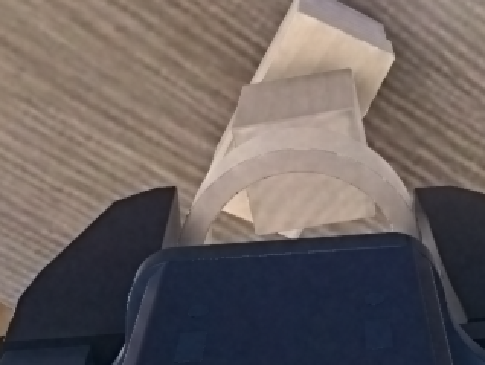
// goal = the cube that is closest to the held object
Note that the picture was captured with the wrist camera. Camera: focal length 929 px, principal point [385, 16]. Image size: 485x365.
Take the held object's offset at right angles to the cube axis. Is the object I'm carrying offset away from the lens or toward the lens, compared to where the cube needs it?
It's offset toward the lens.
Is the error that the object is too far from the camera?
No
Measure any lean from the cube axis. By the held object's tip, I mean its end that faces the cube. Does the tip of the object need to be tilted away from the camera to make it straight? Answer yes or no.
no
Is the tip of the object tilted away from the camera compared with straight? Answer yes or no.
yes
